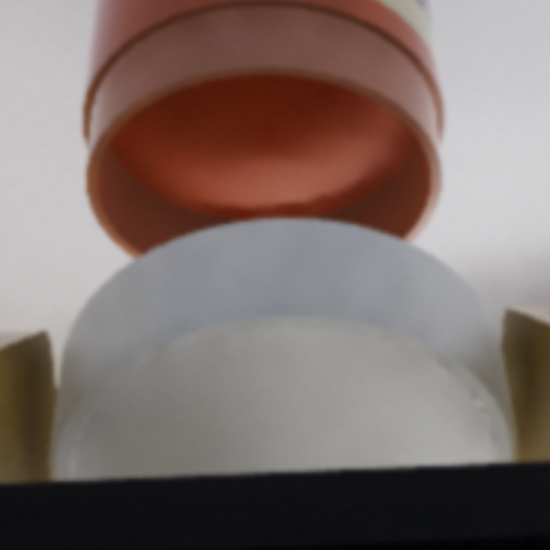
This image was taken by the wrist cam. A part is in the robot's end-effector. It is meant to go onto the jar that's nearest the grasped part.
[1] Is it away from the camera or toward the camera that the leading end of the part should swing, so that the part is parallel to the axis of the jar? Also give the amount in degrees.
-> Toward, 9.8 degrees

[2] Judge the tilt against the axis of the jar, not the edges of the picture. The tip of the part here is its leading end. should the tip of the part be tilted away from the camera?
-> no

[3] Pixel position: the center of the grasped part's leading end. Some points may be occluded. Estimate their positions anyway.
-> [284, 379]

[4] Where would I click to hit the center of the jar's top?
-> [265, 190]

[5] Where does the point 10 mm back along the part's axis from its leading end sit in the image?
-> [285, 442]

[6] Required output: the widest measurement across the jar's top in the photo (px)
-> 358 px

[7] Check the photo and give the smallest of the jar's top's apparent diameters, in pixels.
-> 227 px

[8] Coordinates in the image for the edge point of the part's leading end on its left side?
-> [62, 385]

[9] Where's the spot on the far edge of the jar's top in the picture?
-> [267, 294]

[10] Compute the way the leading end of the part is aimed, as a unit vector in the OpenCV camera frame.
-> [-0.07, -0.63, 0.77]

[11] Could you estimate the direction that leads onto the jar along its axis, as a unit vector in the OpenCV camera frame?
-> [-0.05, -0.76, 0.65]

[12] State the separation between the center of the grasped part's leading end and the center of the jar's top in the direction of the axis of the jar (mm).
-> 30.1 mm

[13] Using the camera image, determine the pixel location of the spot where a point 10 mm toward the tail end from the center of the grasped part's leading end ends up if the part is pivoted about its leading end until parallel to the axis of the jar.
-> [285, 451]

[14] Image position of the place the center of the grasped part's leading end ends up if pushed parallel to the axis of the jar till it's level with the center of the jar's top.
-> [281, 192]

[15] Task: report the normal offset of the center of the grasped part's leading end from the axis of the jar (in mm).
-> 2.1 mm
